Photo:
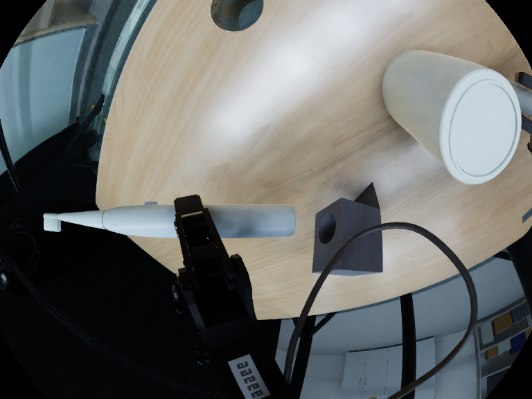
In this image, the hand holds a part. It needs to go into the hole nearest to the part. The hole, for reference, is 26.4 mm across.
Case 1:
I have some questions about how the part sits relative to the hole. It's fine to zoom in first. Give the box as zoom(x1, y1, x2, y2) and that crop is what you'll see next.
zoom(210, 120, 380, 290)
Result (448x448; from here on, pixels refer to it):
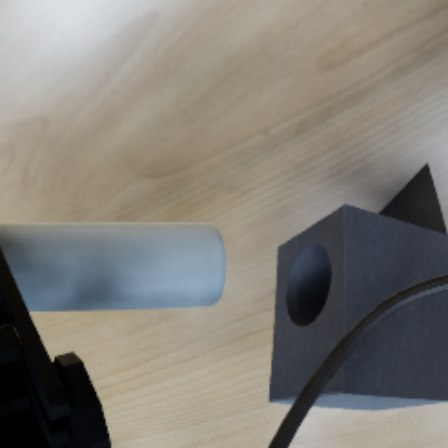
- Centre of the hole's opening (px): (307, 285)
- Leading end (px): (213, 264)
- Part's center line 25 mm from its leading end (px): (127, 266)
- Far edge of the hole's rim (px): (288, 281)
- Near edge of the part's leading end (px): (228, 267)
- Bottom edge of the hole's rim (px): (298, 326)
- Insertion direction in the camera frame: [0.95, 0.23, 0.21]
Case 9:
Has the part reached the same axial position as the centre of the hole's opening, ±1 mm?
No
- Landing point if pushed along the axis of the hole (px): (309, 284)
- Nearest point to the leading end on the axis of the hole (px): (211, 264)
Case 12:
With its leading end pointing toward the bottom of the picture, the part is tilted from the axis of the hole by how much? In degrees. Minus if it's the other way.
-13
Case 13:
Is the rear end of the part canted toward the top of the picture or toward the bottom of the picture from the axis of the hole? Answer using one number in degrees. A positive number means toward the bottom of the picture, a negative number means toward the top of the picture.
13
